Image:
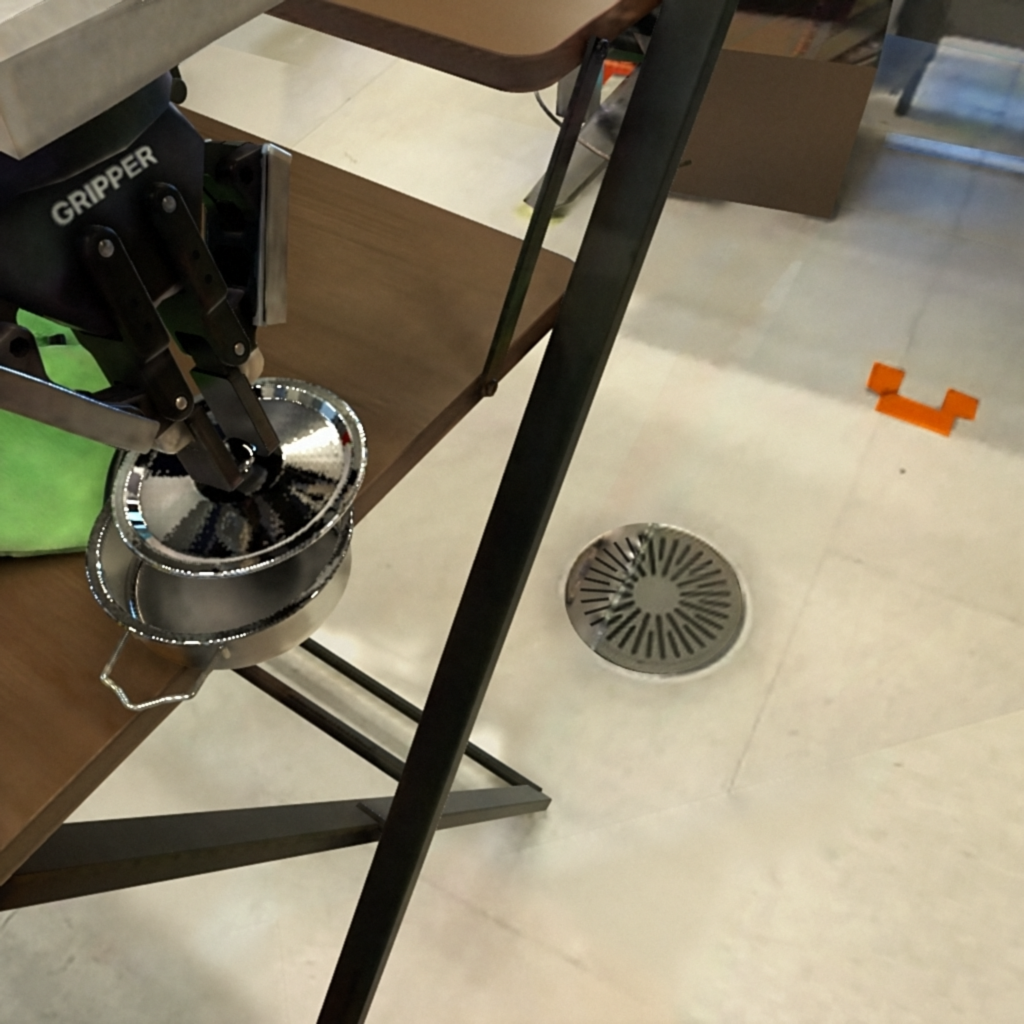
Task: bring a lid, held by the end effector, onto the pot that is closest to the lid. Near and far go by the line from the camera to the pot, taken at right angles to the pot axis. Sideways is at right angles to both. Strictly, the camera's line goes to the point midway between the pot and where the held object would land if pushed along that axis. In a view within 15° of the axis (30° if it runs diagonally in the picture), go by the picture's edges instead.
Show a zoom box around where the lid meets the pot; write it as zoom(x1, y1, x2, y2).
zoom(0, 310, 520, 830)
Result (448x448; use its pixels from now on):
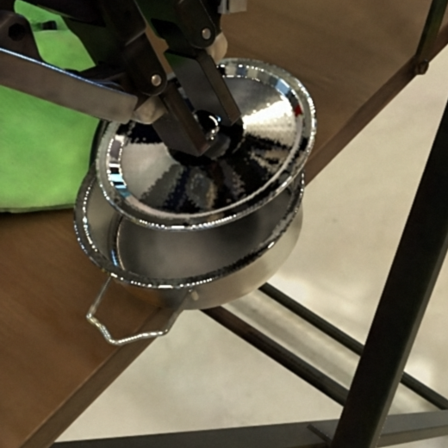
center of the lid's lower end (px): (208, 141)
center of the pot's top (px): (190, 188)
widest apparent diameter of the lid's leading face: 194 px
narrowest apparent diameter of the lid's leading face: 135 px
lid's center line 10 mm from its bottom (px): (201, 126)
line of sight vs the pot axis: 41°
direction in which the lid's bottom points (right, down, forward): [0.10, 0.60, 0.79]
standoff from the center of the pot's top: 5 mm
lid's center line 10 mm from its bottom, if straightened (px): (202, 126)
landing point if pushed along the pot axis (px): (211, 148)

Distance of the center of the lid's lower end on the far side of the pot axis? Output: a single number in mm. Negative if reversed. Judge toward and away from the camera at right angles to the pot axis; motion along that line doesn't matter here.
18

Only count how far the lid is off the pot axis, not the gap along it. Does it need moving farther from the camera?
No.

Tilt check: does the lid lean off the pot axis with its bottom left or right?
right

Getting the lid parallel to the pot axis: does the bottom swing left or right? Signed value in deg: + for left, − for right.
4
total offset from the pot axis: 23 mm
